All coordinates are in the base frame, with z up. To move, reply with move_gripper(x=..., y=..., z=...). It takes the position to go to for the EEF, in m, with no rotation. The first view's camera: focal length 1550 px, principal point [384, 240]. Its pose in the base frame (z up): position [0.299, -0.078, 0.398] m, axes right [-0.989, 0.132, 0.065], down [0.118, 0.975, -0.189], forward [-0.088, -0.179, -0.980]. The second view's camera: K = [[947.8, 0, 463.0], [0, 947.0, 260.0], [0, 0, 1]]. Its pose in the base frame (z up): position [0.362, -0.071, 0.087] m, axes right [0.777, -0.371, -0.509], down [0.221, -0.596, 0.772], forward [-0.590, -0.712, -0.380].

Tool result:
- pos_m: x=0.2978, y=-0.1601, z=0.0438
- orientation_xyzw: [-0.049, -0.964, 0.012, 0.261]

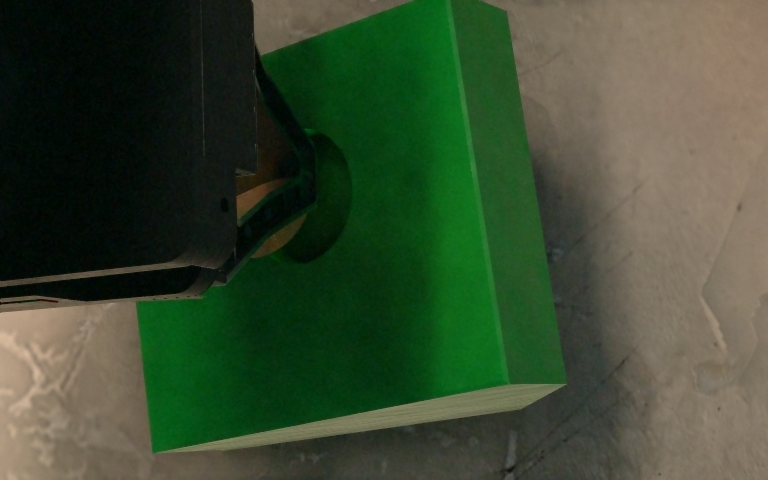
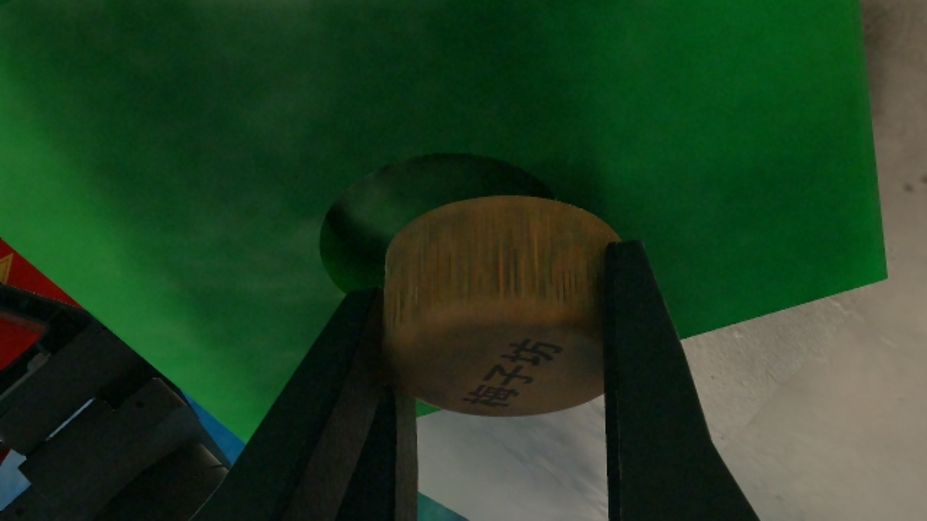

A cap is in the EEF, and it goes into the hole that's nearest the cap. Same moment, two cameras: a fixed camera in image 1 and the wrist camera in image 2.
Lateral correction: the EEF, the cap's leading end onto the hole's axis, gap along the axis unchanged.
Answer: move_gripper(x=0.2919, y=-0.1589, z=0.0484)
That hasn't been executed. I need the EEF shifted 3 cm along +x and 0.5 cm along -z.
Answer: move_gripper(x=0.3278, y=-0.1601, z=0.0388)
